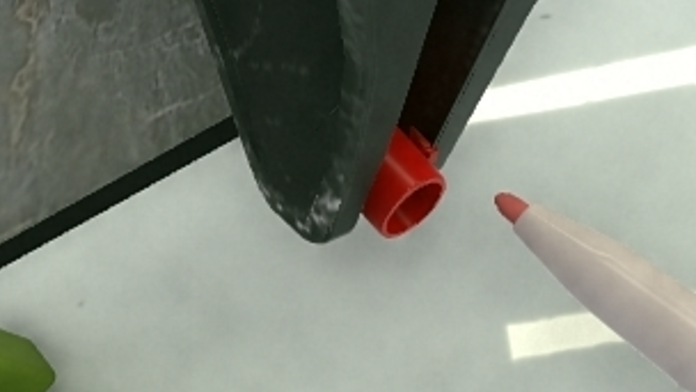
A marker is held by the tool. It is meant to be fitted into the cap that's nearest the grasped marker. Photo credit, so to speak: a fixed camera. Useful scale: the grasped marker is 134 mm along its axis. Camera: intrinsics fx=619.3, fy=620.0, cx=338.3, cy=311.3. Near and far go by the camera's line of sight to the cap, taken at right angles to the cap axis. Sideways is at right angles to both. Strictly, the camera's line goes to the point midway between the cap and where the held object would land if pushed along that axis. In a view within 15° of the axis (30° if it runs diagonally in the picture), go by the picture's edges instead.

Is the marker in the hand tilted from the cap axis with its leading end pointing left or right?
Left
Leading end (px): [496, 195]
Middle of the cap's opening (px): [414, 209]
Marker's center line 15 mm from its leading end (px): [598, 272]
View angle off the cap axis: 68°
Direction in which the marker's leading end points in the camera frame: [-0.71, -0.64, 0.30]
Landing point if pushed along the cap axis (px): [467, 166]
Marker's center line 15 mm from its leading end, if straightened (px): [583, 285]
